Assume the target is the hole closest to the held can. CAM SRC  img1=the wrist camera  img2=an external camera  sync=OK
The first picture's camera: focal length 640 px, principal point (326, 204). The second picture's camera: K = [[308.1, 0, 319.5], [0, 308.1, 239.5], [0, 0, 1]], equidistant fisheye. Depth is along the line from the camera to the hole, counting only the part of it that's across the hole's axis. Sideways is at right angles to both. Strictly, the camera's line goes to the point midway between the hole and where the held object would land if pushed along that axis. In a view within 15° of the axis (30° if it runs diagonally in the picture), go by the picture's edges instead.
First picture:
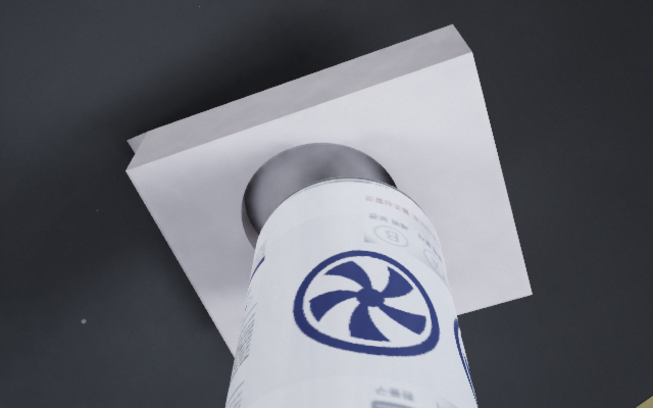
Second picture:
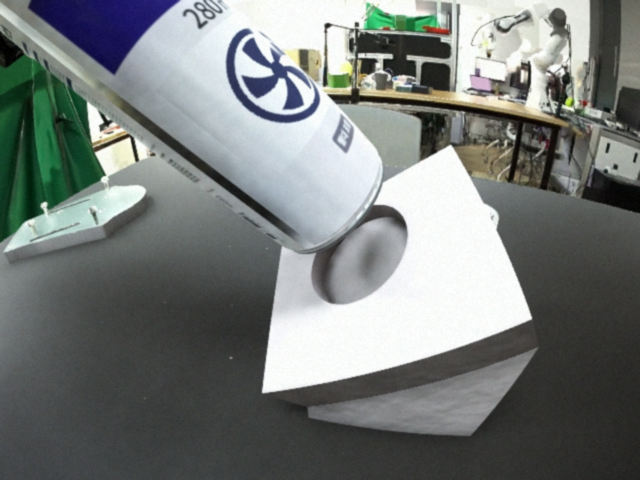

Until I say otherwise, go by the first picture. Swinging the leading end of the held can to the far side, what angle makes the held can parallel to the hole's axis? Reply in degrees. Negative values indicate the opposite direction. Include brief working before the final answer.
If it were straight, the held can would be seen about 35° from end-on
It's seen about 36° from end-on
Its rear end leans 36 - 35 = 1° to the far side, so its leading end points to the near side
Final answer: 1
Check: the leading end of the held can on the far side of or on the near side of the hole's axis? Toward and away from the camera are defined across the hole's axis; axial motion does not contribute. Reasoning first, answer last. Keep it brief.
The first picture: leading end at (347, 252), hole at (321, 215)
The second picture: leading end at (331, 199), hole at (355, 251)
Let g be the gap along the axis, d the offset away from the first picture's camera, and s the offset to the right in the first picture
s ≈ 8.8 mm
In the first picture it looks 12.2 mm out along the axis: 0.52 g + 0.85 d - 0.03 s = 12.2
In the second picture it looks 23.9 mm out along the axis: 0.77 g - 0.42 d - 0.48 s = 23.9
Solving: g = 33.4 mm, d = -5.8 mm
Final answer: Near side
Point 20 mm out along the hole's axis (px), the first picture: (321, 245)
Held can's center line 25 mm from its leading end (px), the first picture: (348, 301)
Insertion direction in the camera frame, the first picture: [-0.01, -0.50, 0.86]
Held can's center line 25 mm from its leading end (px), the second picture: (292, 164)
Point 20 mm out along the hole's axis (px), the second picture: (332, 229)
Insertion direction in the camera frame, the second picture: [0.64, 0.54, 0.55]
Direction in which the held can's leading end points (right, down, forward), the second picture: [0.66, 0.52, 0.54]
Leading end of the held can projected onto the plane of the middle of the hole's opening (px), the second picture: (371, 239)
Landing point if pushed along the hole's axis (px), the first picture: (344, 201)
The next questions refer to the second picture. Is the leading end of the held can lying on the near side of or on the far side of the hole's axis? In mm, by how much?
2.5 mm to the near side
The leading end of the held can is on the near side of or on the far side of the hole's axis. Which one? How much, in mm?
2.5 mm to the near side
